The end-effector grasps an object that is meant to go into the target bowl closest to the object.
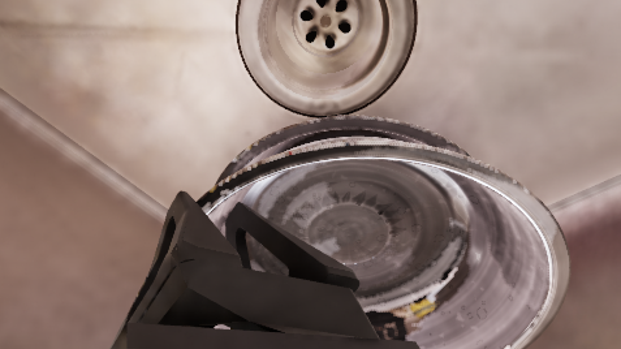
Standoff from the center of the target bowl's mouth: 5 mm
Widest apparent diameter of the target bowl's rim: 276 px
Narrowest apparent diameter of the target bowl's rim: 192 px
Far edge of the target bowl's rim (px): (346, 321)

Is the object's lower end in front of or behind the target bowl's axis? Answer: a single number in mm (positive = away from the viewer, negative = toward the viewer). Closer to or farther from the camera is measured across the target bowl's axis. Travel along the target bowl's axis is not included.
-19

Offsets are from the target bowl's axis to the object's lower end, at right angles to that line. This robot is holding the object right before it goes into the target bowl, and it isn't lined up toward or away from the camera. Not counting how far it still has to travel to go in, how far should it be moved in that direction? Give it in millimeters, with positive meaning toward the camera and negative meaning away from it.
-19 mm
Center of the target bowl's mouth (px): (345, 247)
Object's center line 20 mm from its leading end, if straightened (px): (347, 256)
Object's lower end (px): (347, 233)
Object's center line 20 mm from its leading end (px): (349, 255)

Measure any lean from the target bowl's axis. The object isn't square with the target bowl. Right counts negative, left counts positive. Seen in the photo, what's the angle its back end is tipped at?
-2°

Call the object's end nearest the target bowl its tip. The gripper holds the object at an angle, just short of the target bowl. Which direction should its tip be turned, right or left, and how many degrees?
Right, 2 degrees
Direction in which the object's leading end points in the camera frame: [0.08, -0.60, 0.80]
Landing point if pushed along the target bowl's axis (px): (347, 228)
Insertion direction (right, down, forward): [0.12, -0.62, 0.77]

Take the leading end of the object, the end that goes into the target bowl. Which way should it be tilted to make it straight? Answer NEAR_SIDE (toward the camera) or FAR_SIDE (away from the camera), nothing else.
NEAR_SIDE

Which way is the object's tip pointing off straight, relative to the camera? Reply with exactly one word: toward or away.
away
